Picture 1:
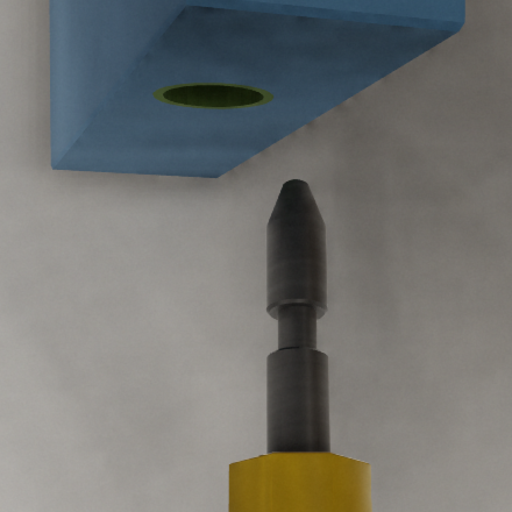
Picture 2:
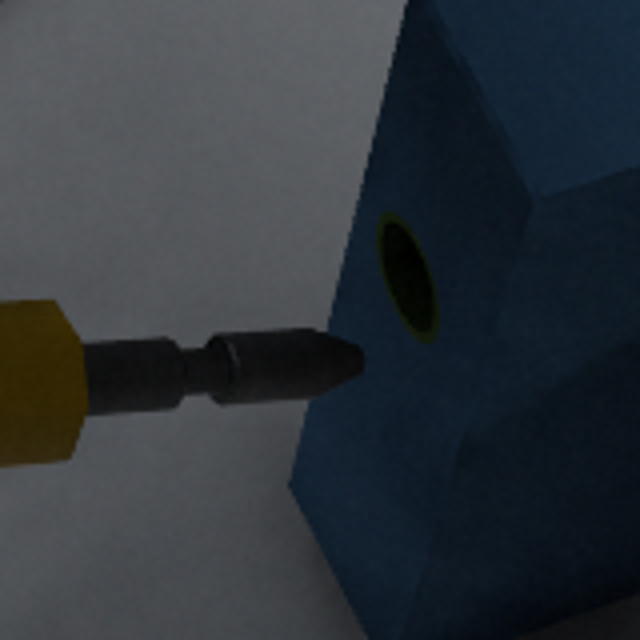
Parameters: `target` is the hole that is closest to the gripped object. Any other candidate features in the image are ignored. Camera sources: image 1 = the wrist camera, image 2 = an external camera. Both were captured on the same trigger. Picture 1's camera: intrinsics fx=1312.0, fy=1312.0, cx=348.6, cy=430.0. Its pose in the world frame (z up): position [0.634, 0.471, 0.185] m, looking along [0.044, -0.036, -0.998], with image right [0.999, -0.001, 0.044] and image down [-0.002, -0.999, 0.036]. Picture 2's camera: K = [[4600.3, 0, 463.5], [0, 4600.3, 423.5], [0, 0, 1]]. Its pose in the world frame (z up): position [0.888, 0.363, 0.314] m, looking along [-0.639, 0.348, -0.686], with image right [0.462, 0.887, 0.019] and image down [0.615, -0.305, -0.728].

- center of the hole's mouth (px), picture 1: [213, 96]
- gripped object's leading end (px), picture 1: [295, 183]
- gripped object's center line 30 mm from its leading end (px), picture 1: [298, 475]
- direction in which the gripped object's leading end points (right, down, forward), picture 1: [-0.02, -0.96, 0.27]
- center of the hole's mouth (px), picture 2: [407, 277]
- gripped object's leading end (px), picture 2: [359, 359]
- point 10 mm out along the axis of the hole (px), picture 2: [302, 312]
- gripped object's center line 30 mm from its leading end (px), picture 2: [43, 382]
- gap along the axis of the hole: 8.7 mm
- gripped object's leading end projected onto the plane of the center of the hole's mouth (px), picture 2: [451, 329]
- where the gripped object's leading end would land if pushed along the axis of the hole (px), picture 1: [295, 95]
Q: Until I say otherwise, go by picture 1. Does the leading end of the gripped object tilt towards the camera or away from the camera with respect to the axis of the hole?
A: away
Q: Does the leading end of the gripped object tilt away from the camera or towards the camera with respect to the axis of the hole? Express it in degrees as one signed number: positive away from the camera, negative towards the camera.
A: 18.0
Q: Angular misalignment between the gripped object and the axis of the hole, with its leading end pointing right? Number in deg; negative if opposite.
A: 0.1
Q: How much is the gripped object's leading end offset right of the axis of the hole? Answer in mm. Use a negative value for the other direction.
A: 8.2
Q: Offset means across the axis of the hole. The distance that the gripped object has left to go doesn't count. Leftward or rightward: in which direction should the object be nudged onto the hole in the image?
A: Leftward
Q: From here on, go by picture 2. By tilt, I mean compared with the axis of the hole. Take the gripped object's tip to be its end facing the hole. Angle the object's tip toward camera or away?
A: toward
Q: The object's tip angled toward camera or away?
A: away
